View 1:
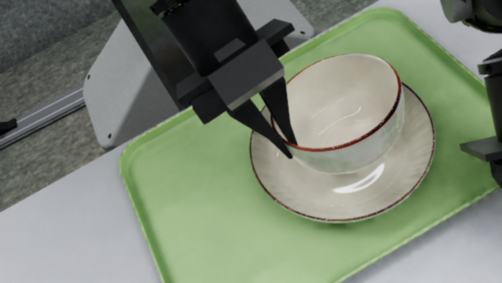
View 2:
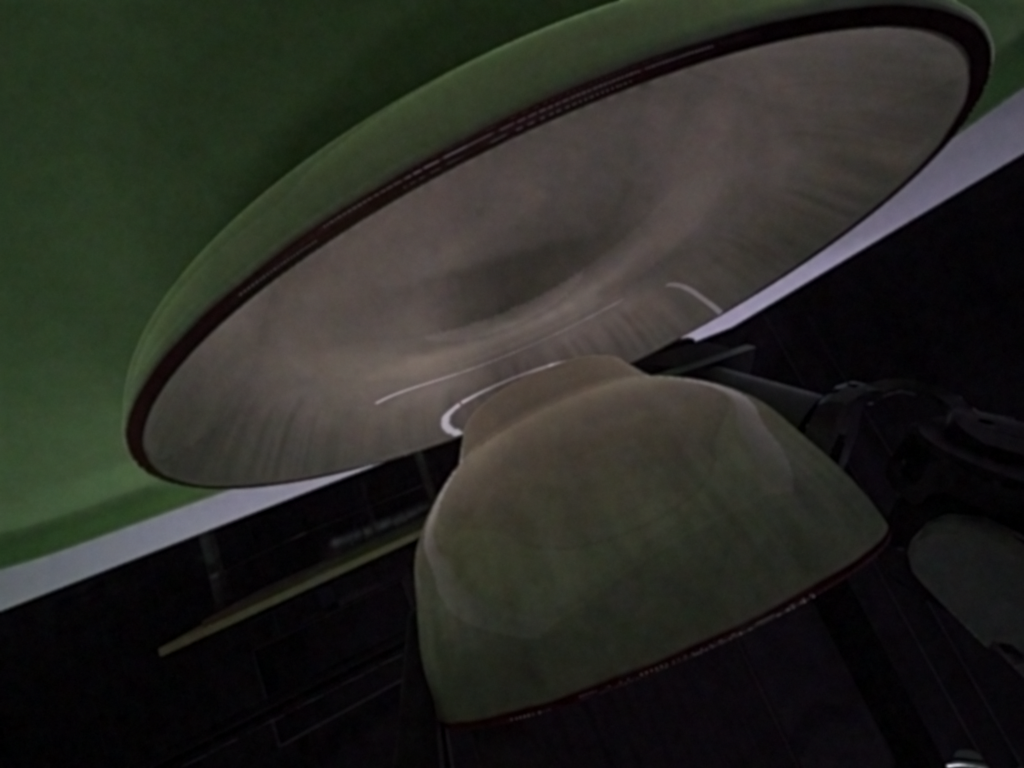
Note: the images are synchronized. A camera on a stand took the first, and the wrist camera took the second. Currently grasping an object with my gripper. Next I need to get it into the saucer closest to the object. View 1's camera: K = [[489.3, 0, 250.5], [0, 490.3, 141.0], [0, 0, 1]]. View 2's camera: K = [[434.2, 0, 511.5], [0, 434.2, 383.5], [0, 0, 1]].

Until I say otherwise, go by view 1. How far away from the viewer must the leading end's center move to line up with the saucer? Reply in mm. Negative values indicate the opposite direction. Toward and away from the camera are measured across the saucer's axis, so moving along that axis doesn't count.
+22.4

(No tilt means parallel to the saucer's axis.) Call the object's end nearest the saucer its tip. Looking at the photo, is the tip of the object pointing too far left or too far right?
It's pointing too far right.

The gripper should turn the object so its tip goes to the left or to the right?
So the tip goes to the left.

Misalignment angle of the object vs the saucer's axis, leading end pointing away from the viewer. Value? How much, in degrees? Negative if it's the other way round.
-11

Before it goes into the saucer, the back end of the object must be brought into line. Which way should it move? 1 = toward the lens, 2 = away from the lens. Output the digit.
1

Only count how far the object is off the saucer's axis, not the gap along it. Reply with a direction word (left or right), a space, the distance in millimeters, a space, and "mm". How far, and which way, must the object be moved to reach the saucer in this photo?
left 12.4 mm
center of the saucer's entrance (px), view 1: (337, 136)
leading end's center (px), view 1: (353, 149)
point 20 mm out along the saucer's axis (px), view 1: (335, 125)
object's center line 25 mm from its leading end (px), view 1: (346, 131)
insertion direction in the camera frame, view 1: [0.24, 0.53, 0.81]
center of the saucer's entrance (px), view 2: (552, 360)
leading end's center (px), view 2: (546, 405)
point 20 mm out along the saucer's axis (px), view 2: (583, 426)
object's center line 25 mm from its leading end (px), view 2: (577, 474)
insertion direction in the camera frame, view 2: [-0.39, -0.90, 0.18]
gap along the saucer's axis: 8.1 mm
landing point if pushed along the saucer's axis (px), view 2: (536, 383)
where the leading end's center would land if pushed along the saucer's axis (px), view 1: (353, 153)

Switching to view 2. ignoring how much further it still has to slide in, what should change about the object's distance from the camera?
make it closer

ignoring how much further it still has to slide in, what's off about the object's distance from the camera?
it's too far
